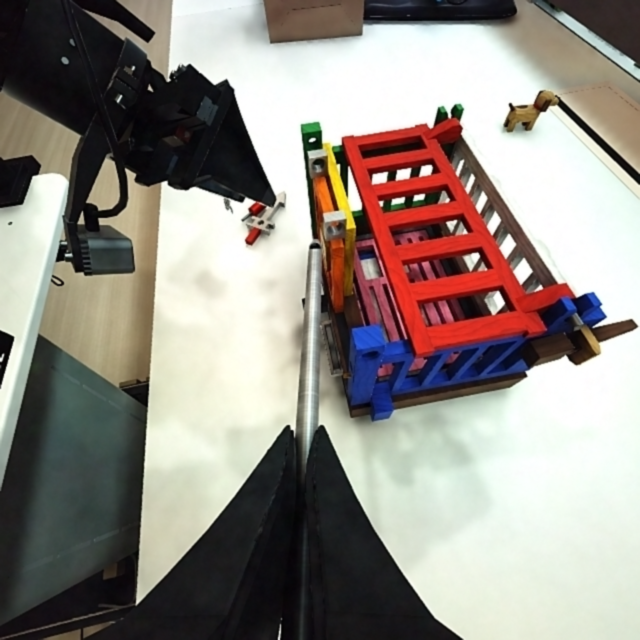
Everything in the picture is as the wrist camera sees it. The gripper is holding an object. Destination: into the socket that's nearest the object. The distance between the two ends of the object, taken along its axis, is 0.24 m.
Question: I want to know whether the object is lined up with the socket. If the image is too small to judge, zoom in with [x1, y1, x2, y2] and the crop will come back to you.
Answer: [250, 190, 360, 300]
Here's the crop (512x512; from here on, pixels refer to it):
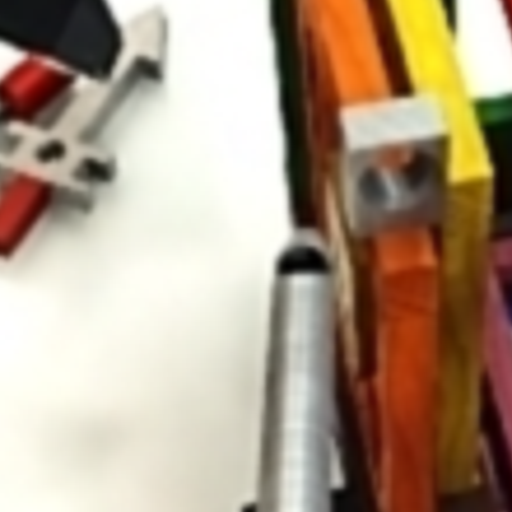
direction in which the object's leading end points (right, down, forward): [0.02, -0.72, 0.69]
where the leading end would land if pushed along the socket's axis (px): (290, 172)
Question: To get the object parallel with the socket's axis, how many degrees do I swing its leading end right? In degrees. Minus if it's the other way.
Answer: -7
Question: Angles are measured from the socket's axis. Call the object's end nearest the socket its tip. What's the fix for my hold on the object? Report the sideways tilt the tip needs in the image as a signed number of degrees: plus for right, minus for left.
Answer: -7°
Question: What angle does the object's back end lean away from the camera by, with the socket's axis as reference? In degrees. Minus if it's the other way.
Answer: -16
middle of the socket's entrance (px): (399, 179)
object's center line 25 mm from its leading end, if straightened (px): (339, 394)
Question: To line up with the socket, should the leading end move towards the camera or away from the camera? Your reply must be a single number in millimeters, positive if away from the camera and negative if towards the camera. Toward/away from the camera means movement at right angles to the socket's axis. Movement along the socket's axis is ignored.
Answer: +6.6
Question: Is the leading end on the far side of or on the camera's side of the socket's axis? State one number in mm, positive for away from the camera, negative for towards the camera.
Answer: -6.6
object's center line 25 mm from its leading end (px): (300, 358)
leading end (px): (306, 242)
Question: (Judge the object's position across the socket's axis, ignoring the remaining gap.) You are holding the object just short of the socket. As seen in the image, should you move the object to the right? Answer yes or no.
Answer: Yes
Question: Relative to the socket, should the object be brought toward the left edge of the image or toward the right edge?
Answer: It should be brought toward the right edge.
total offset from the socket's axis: 15.5 mm
